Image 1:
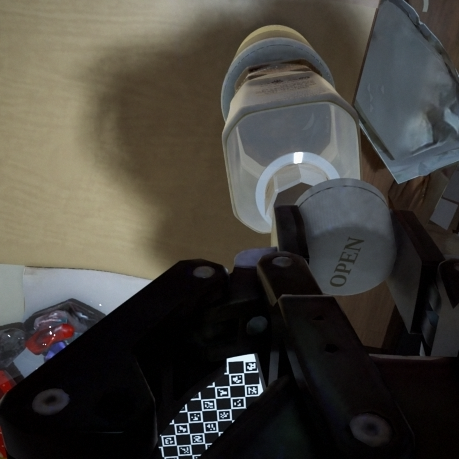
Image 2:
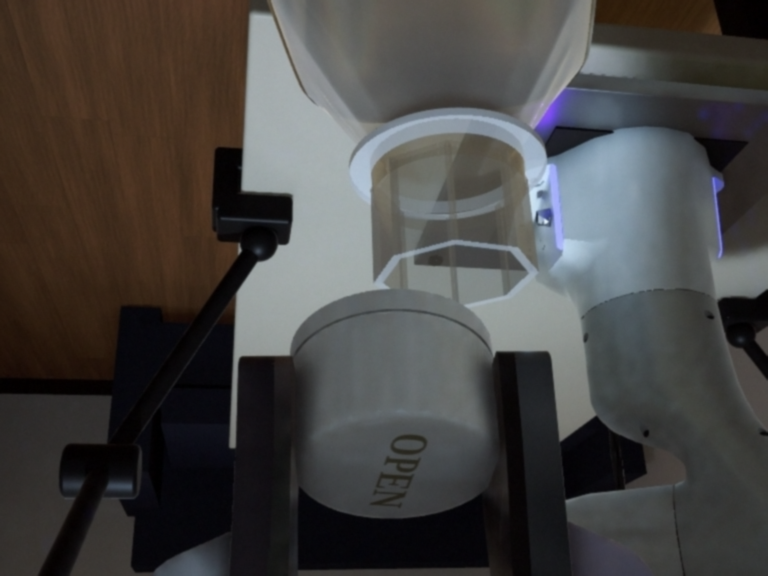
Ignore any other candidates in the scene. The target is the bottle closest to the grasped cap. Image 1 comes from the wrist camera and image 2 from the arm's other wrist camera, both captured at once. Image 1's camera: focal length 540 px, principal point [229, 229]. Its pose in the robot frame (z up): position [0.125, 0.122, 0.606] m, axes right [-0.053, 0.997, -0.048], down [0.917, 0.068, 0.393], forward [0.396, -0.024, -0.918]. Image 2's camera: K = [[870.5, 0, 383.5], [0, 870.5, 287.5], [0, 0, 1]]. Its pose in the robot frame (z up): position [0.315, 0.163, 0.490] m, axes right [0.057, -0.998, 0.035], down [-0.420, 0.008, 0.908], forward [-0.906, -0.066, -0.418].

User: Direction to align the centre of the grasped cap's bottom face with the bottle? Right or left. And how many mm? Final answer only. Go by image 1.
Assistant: 11 mm left

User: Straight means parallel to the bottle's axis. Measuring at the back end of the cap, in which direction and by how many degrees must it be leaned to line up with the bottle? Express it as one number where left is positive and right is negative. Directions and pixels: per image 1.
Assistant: -5°

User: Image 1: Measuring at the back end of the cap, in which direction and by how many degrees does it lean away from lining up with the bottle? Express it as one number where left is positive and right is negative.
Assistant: +5°

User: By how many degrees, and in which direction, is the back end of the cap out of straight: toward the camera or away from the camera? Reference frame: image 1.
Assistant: 16°, away from the camera

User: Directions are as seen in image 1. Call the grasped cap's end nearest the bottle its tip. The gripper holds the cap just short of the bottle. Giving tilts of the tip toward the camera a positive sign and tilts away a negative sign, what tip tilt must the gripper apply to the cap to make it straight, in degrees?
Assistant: -16°
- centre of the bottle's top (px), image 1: [302, 213]
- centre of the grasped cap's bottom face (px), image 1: [338, 217]
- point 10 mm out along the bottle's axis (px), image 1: [305, 224]
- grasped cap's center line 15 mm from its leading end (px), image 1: [344, 248]
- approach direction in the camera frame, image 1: [0.05, -0.39, 0.92]
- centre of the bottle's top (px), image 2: [455, 278]
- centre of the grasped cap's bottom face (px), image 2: [390, 353]
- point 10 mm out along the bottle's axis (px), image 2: [459, 337]
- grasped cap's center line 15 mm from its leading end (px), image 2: [394, 436]
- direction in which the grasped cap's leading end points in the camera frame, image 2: [-0.04, -0.74, 0.67]
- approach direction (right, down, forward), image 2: [-0.03, -0.91, 0.42]
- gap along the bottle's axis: 11 mm
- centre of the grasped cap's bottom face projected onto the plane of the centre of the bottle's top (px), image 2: [388, 288]
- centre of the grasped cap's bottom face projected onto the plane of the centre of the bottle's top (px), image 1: [334, 205]

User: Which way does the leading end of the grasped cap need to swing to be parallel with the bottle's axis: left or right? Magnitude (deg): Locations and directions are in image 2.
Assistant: 1 degree right
